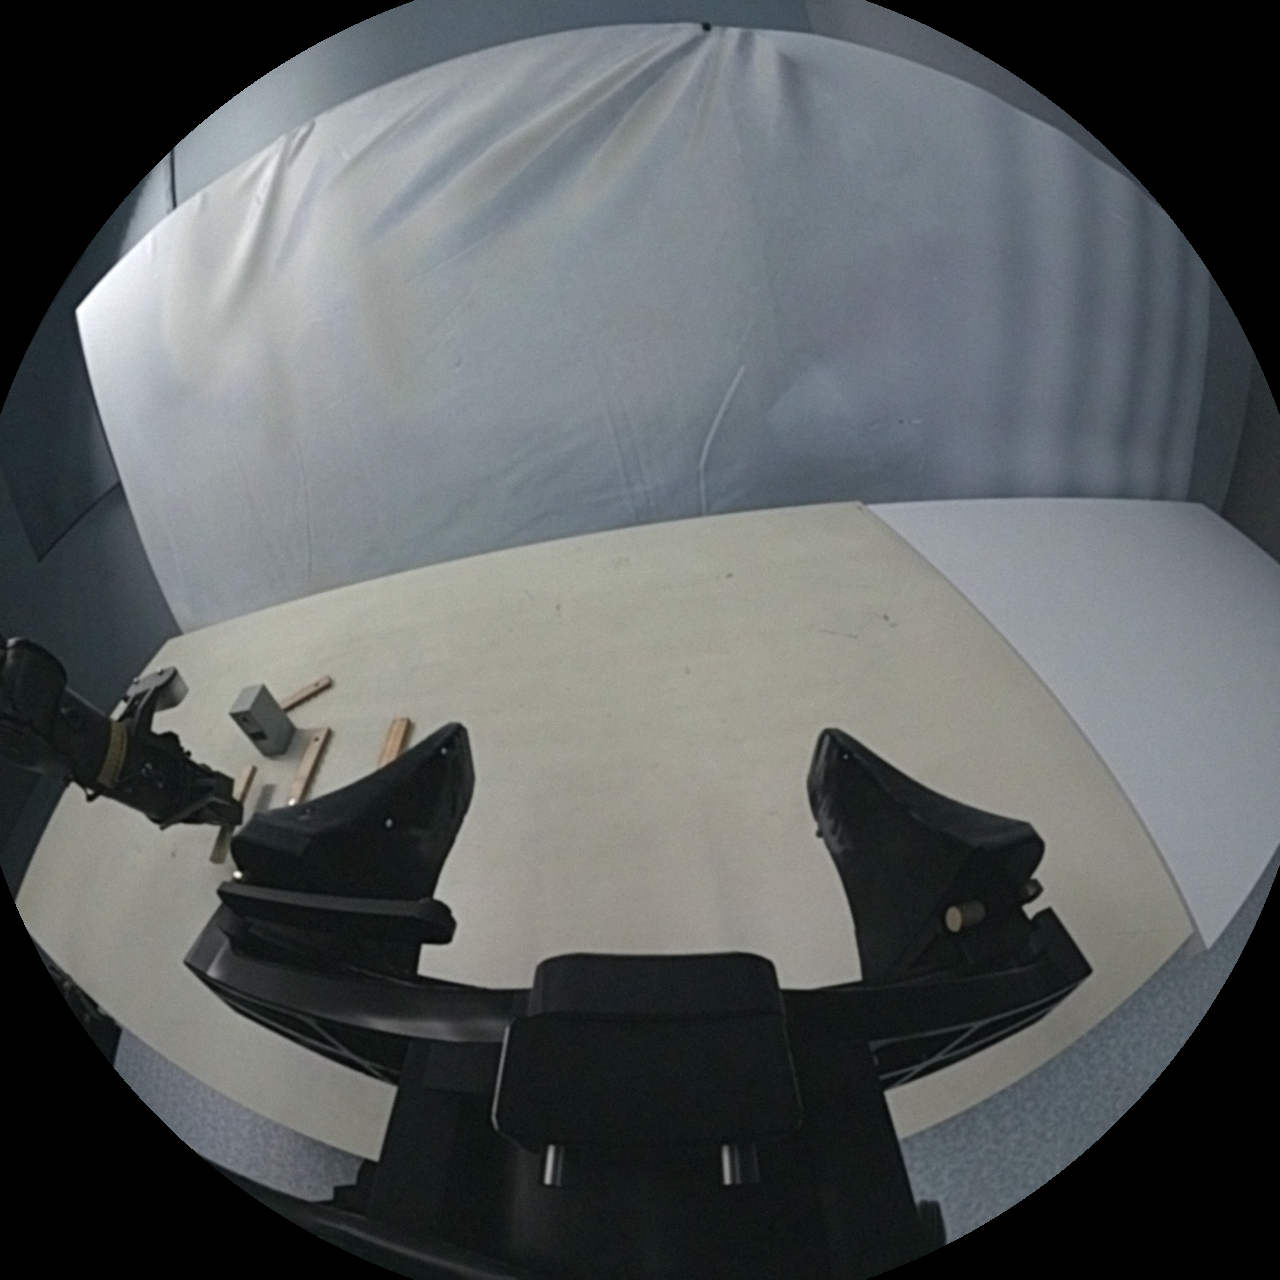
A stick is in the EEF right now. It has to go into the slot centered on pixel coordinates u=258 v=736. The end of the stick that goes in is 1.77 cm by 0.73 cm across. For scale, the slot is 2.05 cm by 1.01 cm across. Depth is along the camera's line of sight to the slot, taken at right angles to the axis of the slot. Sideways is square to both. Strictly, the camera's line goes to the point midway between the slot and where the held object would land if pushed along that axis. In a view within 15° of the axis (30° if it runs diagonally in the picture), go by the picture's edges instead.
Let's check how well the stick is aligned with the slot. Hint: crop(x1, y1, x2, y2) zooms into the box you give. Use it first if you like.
crop(200, 720, 310, 830)
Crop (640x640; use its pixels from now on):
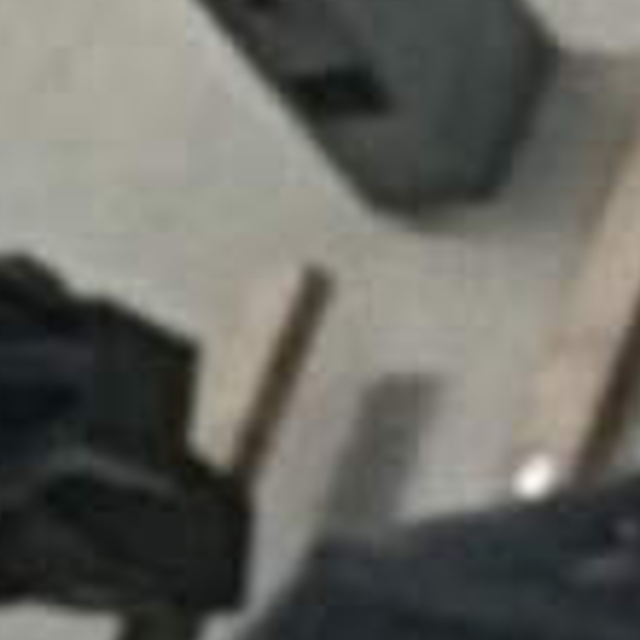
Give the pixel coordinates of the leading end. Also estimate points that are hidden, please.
[297, 276]
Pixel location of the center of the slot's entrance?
[340, 95]
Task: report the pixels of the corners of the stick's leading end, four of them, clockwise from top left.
[256, 271], [310, 255], [338, 281], [284, 296]
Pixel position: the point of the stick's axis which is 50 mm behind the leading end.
[202, 514]
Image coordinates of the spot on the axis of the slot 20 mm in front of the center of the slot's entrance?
[299, 180]
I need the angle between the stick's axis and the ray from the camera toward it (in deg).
62°
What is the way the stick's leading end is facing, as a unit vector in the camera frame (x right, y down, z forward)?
[-0.16, -0.61, 0.78]
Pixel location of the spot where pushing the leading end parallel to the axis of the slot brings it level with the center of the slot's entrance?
[363, 133]
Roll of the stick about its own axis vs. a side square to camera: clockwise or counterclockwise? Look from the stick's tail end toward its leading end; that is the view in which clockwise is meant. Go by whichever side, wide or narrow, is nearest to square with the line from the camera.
clockwise
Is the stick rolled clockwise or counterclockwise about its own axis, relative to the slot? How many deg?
Can't tell exactly from this view: probably between 6° clockwise and 23° counterclockwise. I'd look again from closer, or from another side.
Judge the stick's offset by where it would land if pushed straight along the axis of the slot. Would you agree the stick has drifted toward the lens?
No
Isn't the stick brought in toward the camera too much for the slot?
No
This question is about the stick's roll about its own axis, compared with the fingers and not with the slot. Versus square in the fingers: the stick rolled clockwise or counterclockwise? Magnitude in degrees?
Can't tell exactly from this view: probably between 7° clockwise and 21° counterclockwise. A closer look or another angle would help.
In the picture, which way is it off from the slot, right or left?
right
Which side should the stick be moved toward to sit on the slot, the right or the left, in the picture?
left
